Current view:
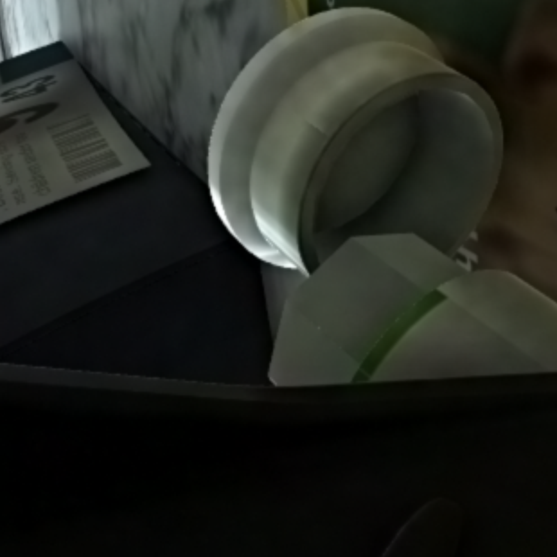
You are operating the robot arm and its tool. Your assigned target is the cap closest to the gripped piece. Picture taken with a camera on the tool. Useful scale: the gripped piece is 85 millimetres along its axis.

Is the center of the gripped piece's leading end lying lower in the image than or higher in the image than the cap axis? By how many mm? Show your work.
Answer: Leading end at [354, 323], cap at [408, 193]
Gap along the axis ≈ 3.6 mm
Pushed straight in, it lands at [337, 307]
Its miss has a component of 133.2 px toward the bottom of the picture
Scale that way ≈ 8.9 px/mm
Offset = 133.2 / 8.9 = 15.0 mm
So: lower, 15.0 mm
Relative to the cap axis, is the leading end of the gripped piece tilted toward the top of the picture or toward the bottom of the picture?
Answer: down
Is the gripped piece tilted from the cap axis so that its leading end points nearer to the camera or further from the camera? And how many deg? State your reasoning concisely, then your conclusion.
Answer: If it were straight, the gripped piece would be seen about 51° from end-on
It's seen about 53° from end-on
Its back end leans 53 - 51 = 2° further from the camera, so its leading end points nearer to the camera
So: nearer, 2°
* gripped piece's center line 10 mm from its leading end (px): [412, 371]
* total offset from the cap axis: 15.3 mm
